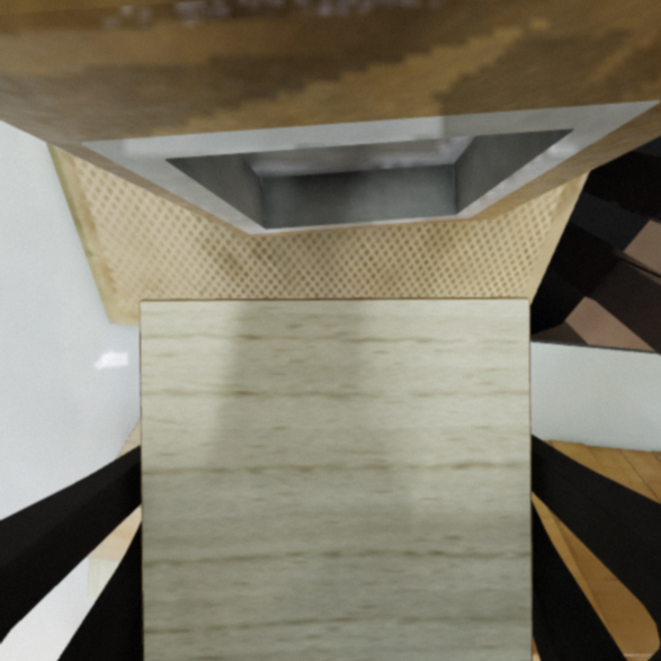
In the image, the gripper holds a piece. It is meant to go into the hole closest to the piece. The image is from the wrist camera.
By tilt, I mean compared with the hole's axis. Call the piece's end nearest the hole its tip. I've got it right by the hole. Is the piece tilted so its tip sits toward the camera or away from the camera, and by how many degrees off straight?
Tip away from the camera, 6°
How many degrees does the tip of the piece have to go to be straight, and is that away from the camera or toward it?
6°, toward the camera
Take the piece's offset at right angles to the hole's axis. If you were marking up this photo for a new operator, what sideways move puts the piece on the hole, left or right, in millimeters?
Right, 10.3 mm
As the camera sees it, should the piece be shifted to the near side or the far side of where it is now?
the far side
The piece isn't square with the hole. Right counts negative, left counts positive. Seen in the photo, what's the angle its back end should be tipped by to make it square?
-4°
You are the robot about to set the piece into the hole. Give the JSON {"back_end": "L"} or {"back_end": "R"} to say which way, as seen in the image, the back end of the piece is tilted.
{"back_end": "L"}
